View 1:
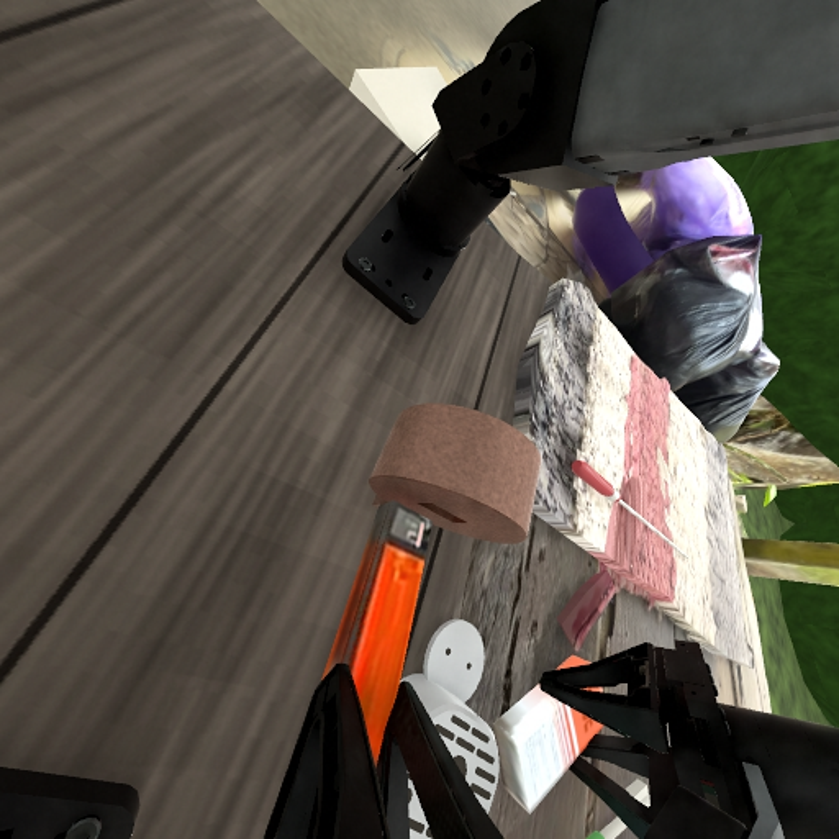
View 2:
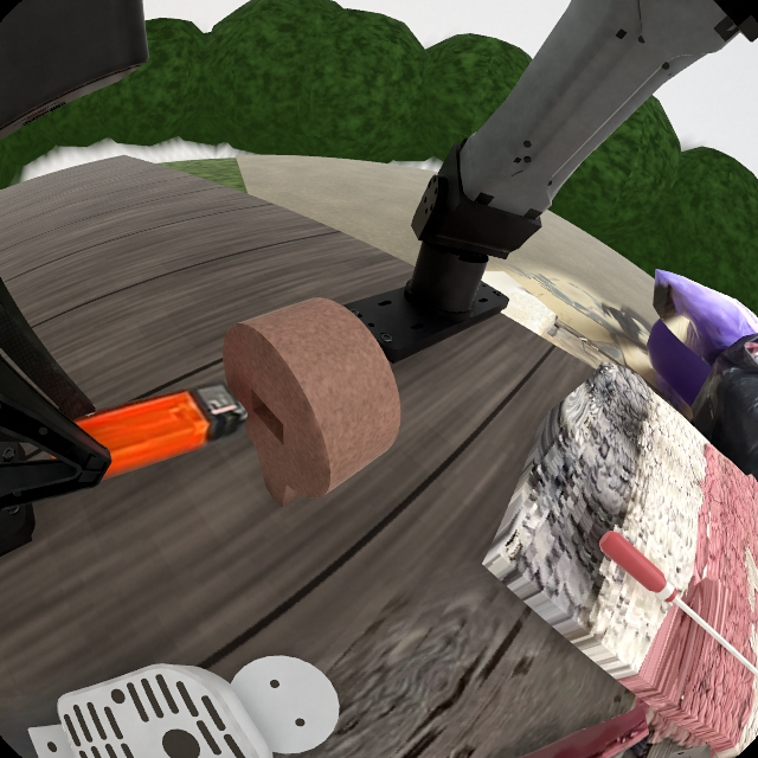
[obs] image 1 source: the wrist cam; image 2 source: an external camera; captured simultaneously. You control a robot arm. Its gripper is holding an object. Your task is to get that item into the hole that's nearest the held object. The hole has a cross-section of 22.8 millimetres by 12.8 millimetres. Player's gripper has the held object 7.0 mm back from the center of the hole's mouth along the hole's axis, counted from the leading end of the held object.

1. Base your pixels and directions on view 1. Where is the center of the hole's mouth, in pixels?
(442, 513)
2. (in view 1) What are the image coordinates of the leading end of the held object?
(405, 513)
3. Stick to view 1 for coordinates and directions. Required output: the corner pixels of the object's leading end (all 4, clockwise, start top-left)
(379, 505), (393, 499), (432, 521), (416, 525)
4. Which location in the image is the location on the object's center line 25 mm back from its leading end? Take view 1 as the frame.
(390, 572)
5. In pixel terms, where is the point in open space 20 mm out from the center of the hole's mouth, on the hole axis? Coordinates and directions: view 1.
(428, 557)
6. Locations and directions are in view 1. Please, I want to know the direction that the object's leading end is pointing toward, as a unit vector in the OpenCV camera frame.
[0.22, -0.75, 0.63]
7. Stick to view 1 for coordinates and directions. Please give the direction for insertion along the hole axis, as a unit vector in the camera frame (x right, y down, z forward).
[0.34, -0.83, 0.45]
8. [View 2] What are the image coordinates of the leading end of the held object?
(232, 406)
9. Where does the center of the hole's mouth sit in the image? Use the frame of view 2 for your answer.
(266, 416)
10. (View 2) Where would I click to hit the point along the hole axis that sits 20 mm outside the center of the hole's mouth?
(222, 439)
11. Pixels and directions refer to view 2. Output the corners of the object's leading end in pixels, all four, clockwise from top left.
(222, 379), (247, 412), (244, 433), (219, 400)
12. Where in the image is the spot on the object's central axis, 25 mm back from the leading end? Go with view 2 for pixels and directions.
(178, 421)
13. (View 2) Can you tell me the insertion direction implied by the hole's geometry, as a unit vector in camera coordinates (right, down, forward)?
[0.69, -0.38, 0.62]
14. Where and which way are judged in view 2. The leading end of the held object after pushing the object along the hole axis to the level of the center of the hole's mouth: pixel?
(246, 399)
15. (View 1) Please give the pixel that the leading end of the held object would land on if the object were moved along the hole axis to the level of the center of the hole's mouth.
(411, 498)
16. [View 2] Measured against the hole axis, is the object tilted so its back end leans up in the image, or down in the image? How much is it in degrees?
9° up
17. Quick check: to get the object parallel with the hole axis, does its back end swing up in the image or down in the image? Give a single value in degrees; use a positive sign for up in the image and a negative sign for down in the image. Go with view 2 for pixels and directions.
-9
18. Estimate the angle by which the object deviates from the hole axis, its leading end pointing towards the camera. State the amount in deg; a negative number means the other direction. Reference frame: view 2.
-10
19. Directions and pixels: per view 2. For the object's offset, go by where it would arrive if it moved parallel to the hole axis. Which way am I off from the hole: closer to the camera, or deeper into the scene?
Deeper into the scene.
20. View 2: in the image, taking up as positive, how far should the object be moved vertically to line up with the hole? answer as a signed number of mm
-10 mm
